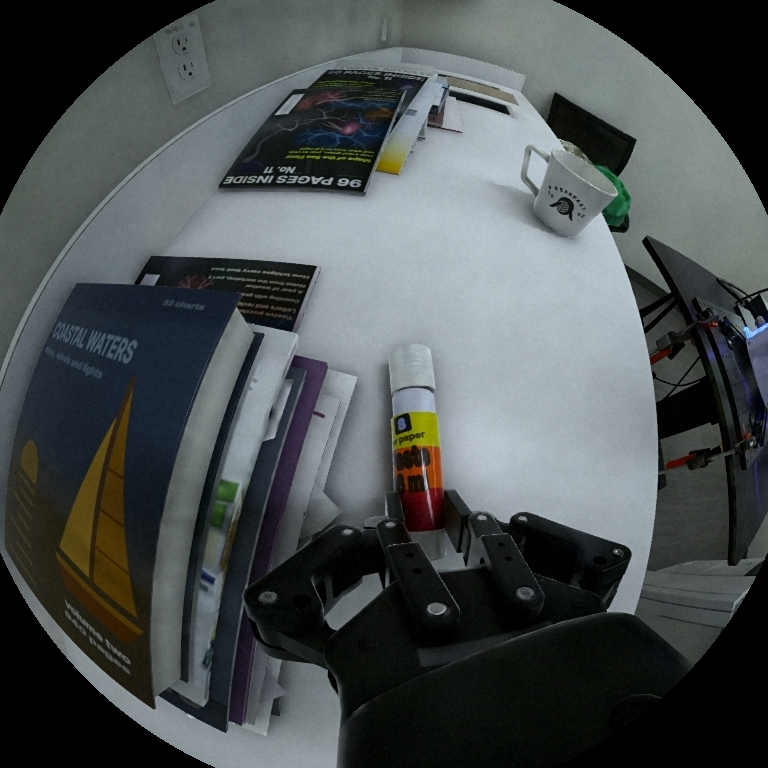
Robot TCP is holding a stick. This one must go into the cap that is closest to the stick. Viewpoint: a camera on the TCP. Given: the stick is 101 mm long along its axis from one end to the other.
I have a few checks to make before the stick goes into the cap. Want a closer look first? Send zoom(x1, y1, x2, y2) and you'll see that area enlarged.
zoom(340, 360, 530, 550)
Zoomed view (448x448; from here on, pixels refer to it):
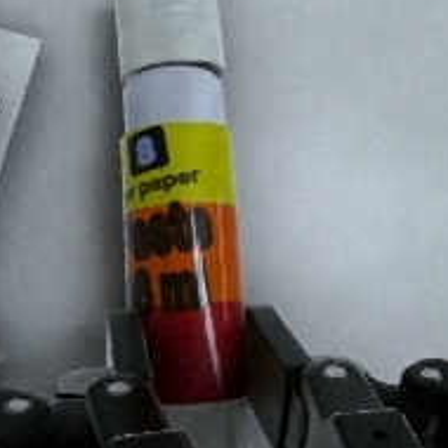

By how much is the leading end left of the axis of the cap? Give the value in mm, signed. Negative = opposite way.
0.5

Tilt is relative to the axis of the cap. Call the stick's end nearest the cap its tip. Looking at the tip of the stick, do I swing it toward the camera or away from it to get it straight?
Toward

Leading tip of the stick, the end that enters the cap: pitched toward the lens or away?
Away

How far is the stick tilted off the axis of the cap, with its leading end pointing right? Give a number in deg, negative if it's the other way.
1.4

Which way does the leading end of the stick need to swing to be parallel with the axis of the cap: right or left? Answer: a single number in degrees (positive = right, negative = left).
-1.4
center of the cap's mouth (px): (173, 78)
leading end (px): (172, 81)
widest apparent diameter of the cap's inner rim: 98 px
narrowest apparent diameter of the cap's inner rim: 29 px
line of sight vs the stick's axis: 69.6°
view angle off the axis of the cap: 72.6°
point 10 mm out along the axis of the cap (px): (176, 113)
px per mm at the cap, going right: 3.6
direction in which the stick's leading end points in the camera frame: [-0.03, -0.92, 0.39]
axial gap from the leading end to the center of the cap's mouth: 1.3 mm
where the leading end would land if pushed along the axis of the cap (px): (171, 76)
